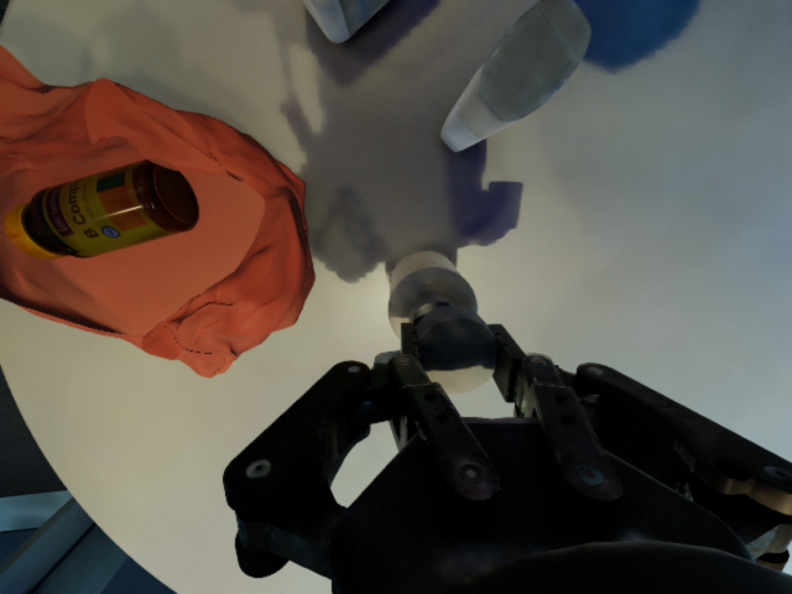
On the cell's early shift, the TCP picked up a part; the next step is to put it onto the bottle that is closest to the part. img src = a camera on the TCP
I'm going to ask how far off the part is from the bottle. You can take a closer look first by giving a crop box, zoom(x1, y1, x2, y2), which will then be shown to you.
zoom(380, 280, 510, 410)
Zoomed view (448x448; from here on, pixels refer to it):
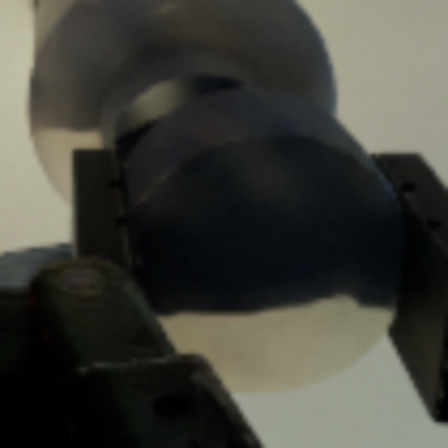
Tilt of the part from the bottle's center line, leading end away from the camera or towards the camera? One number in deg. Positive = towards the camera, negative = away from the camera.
1
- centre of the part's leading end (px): (243, 207)
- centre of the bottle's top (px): (199, 165)
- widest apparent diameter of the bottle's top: 194 px
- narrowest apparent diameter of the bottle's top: 175 px
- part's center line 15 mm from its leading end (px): (260, 256)
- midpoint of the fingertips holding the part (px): (240, 209)
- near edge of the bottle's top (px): (169, 78)
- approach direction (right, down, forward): [0.00, -0.31, 0.95]
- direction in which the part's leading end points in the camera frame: [0.00, -0.33, 0.95]
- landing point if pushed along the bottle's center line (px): (227, 164)
